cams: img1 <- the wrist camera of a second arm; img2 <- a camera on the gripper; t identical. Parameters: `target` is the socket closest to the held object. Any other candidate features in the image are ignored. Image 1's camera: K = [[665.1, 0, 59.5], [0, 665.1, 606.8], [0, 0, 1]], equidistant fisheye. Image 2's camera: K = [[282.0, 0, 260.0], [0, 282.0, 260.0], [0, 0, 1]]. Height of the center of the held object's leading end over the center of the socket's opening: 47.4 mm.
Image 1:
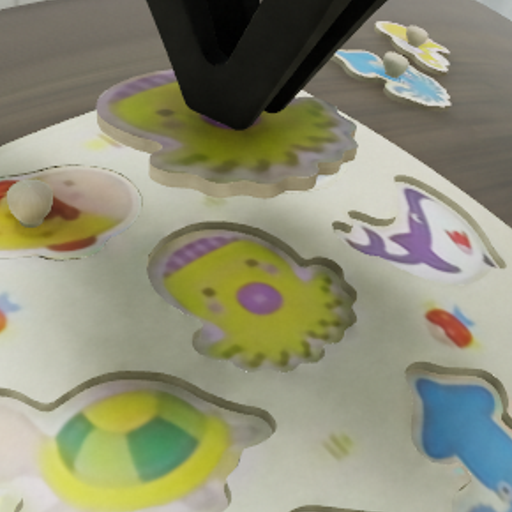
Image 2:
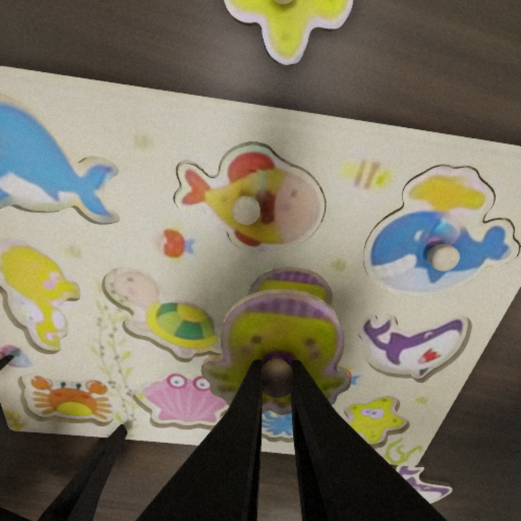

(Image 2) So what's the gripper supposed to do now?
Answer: Tilt the held object's back end 4 degrees away from the camera, pivoting on its leading end. Shift the held object 6.9 mm right and 14.5 mm away from the camera. Then slide it straight in.
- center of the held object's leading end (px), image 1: [228, 130]
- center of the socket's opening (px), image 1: [257, 289]
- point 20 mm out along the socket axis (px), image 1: [273, 234]
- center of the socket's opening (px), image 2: [287, 316]
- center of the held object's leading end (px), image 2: [278, 358]
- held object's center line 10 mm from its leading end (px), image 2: [279, 376]
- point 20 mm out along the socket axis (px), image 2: [291, 339]
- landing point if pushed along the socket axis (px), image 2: [272, 296]
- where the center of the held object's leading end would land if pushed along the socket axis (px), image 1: [199, 278]
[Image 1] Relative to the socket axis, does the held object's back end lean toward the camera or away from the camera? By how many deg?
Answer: 1 degree away
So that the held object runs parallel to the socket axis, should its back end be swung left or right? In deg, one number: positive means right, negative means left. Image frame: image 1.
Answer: 4
